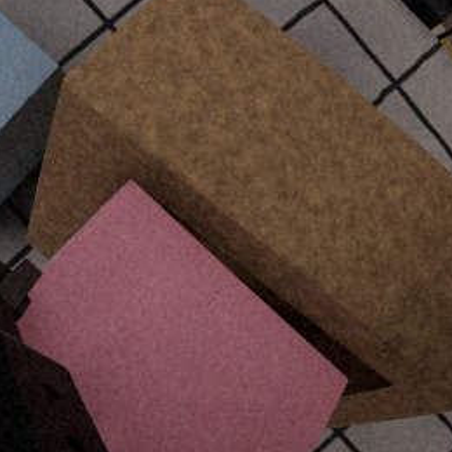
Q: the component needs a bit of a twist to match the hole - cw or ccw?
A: ccw

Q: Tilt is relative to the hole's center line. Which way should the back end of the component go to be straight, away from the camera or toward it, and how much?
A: Away from the camera, 4.8 degrees.

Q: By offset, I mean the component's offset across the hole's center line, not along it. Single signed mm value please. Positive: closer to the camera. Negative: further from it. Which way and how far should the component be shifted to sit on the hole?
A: -4

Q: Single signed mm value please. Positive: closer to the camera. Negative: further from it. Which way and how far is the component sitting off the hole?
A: 4

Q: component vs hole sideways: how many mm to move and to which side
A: 13 mm, right

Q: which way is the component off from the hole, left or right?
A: left

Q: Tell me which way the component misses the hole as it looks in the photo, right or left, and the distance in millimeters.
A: Left, 13 millimeters
